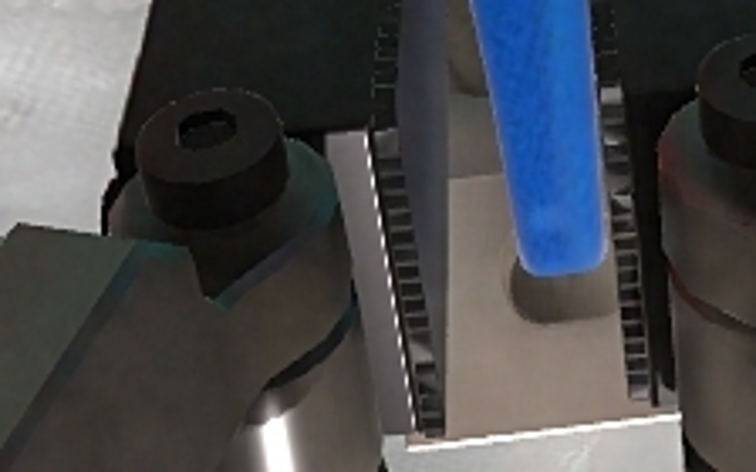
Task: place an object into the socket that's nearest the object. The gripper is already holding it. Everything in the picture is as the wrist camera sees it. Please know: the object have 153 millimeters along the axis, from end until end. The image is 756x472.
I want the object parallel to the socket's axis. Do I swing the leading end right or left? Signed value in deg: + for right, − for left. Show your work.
Leading end at [564, 258]
30 mm back along its center line: [540, 85]
If it were straight, that would be at [559, 227]
The difference has a component of 18.2 px left
At about 11.09 px/mm, that's 18.2 / 11.09 = 1.6 mm
Its tail end leans asin(1.6 / 30) = 3° that way, so its leading end points right
So: -3
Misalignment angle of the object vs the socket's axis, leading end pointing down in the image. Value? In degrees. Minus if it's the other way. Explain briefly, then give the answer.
Leading end at [564, 258]
30 mm back along its center line: [540, 85]
If it were straight, that would be at [559, 227]
The difference has a component of 147.0 px up in the image
At about 11.22 px/mm, that's 147.0 / 11.22 = 13.1 mm
Its tail end leans asin(13.1 / 30) = 26° that way, so its leading end points down in the image
So: 26
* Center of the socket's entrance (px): [568, 268]
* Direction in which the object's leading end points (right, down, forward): [0.10, 0.71, 0.69]
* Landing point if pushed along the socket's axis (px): [566, 274]
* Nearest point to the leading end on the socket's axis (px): [566, 251]
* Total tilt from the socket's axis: 26 deg
